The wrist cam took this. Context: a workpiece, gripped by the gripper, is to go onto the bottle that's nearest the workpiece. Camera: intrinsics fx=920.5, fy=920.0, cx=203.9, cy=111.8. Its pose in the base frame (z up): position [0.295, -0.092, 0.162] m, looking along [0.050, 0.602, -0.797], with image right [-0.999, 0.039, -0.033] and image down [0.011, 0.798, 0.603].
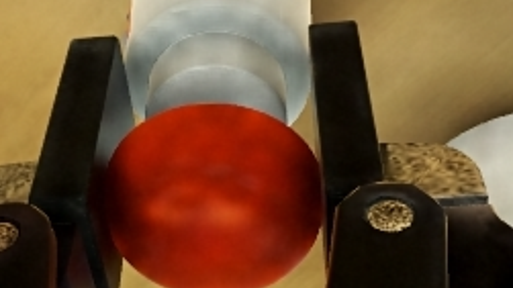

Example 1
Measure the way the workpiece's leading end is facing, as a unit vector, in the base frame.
[0.00, -0.02, -1.00]

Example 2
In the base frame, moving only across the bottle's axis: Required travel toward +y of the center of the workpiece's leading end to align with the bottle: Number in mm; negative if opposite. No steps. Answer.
2.4

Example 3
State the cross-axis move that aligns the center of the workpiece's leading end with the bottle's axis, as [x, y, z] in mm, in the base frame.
[0.3, 2.4, 0.0]

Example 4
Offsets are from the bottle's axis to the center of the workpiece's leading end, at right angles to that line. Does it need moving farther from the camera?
Yes.

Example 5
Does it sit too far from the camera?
No.

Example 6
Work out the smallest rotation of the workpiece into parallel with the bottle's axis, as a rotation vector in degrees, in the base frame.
[1, 0, 0]

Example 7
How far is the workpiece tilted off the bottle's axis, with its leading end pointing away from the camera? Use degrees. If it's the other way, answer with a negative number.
-1.0
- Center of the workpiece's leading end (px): [214, 186]
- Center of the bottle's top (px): [215, 126]
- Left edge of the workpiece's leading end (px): [105, 182]
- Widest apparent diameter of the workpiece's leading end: 217 px
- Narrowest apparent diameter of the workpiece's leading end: 160 px
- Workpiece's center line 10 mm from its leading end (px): [212, 239]
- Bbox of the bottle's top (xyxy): [144, 68, 286, 179]
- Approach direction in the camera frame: [0.03, -0.60, 0.80]
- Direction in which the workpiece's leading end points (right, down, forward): [0.04, -0.62, 0.79]
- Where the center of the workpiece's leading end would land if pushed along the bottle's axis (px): [216, 114]
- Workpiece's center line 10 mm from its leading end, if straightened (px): [212, 238]
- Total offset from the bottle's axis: 2.4 mm
